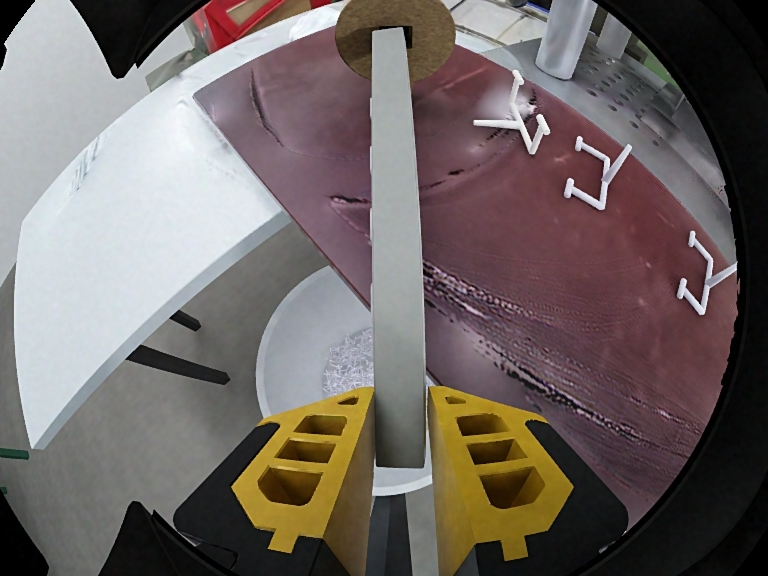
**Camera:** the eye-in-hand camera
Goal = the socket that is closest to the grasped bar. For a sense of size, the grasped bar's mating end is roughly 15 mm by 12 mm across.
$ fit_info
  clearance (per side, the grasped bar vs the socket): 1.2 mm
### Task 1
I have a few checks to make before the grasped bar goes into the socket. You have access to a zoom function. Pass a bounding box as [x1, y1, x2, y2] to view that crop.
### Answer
[320, 0, 430, 110]
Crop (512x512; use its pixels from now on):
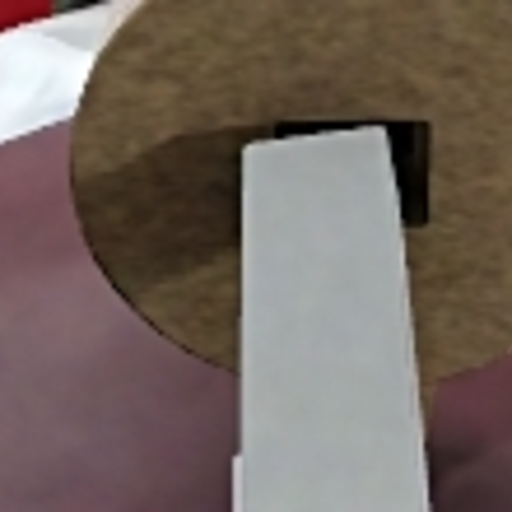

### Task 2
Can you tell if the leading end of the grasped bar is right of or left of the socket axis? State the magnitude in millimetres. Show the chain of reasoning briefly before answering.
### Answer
Leading end at [322, 174], socket at [352, 174]
Gap along the axis ≈ 8.0 mm
Pushed straight in, it lands at [320, 150]
Its miss has a component of 29.3 px left
Scale that way ≈ 9.01 px/mm
Offset = 29.3 / 9.01 = 3.3 mm
Answer: Left, 3.3 mm

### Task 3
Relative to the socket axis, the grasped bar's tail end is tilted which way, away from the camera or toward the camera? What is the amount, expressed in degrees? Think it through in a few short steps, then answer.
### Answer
If it were straight, the grasped bar would be seen about 22° from end-on
It's seen about 35° from end-on
Its tail end leans 35 - 22 = 13° away from the camera, so its leading end points toward the camera
Answer: Away, 13°

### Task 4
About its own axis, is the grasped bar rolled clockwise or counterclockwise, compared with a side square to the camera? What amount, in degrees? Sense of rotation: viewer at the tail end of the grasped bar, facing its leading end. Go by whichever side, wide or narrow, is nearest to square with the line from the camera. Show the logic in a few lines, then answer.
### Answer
Across its leading end, its midline runs from [253, 184] to [392, 165]
Square to the camera, that would run from [251, 177] to [393, 172]
So it's rolled about 7° counterclockwise
Answer: Counterclockwise, 7°

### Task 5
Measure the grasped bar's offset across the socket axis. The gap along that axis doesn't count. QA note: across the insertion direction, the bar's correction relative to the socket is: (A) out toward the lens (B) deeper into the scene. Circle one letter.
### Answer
B

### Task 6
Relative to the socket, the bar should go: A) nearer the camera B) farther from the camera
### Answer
B

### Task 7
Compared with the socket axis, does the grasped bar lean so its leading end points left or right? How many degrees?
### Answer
Right, 1°

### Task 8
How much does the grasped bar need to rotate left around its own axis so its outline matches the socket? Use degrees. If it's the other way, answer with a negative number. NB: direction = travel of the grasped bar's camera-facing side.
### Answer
-8

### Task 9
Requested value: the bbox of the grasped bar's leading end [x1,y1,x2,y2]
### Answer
[241, 123, 399, 223]

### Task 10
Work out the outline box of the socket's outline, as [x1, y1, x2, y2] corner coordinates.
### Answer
[272, 120, 430, 229]

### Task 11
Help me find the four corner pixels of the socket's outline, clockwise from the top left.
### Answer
[272, 122], [430, 120], [428, 227], [277, 229]

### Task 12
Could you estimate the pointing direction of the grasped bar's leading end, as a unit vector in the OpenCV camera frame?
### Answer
[-0.02, -0.99, 0.16]

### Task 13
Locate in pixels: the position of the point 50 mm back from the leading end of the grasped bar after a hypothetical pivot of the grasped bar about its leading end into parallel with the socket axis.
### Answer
[338, 386]
